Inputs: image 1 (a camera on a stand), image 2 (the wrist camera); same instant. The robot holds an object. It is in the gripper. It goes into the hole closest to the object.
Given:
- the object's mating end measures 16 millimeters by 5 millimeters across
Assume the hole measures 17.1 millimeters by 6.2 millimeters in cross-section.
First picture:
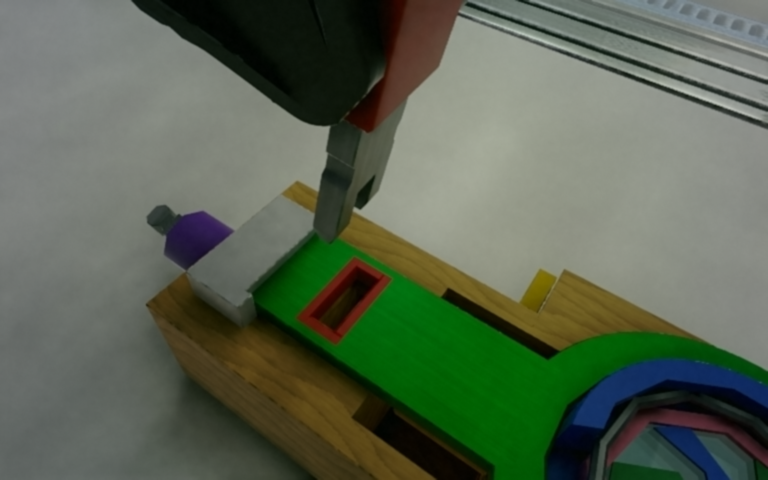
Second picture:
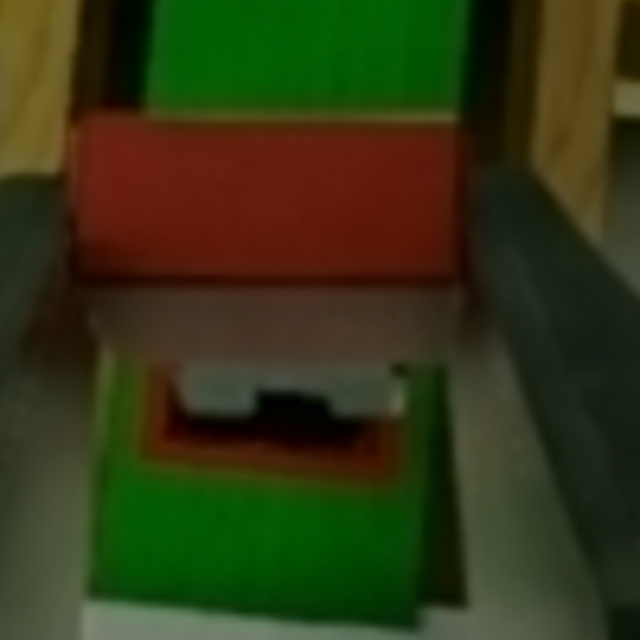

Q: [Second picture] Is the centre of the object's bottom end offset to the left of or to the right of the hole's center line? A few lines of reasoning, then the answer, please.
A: Lower end at (294, 391), hole at (273, 409)
Gap along the axis ≈ 29.2 mm
Pushed straight in, it lands at (292, 404)
Its miss has a component of 18.4 px to the right
Scale that way ≈ 11.63 px/mm
Offset = 18.4 / 11.63 = 1.6 mm
=> right

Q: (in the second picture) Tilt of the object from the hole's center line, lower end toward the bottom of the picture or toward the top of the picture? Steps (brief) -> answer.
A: Lower end at (294, 391)
50 mm back along its center line: (269, 207)
If it were straight, that would be at (301, 354)
The difference has a component of 148.4 px toward the top of the picture
At about 18.06 px/mm, that's 148.4 / 18.06 = 8.2 mm
Its rear end leans asin(8.2 / 50) = 9° that way, so its lower end points toward the bottom of the picture
=> down

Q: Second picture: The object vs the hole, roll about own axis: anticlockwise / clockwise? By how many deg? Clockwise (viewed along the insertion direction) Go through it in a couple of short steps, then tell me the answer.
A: Across its lower end, its midline runs from (198, 390) to (391, 391)
Matched to the hole, that would run from (198, 382) to (390, 399)
So it's rolled about 5° anticlockwise
=> 5 degrees anticlockwise

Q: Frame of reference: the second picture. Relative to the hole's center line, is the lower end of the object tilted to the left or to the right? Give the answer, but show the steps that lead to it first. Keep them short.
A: Lower end at (294, 391)
50 mm back along its center line: (269, 207)
If it were straight, that would be at (301, 354)
The difference has a component of 31.6 px to the left
At about 18.24 px/mm, that's 31.6 / 18.24 = 1.7 mm
Its rear end leans asin(1.7 / 50) = 2° that way, so its lower end points to the right
=> right

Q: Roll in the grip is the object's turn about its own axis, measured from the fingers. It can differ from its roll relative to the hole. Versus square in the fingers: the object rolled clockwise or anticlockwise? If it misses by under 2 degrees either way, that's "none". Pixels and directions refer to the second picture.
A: none
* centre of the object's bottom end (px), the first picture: (343, 220)
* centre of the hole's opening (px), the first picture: (346, 297)
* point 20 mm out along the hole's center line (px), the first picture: (346, 244)
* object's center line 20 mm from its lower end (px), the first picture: (363, 143)
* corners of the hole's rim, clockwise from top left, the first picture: (356, 267), (377, 280), (334, 330), (312, 316)
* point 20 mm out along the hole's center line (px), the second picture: (273, 400)
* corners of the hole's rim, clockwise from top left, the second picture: (175, 361), (378, 380), (371, 455), (168, 436)
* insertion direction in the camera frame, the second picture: [0.00, 0.28, 0.96]
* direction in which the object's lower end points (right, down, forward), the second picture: [0.03, 0.43, 0.90]
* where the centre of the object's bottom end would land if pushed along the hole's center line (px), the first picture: (343, 303)
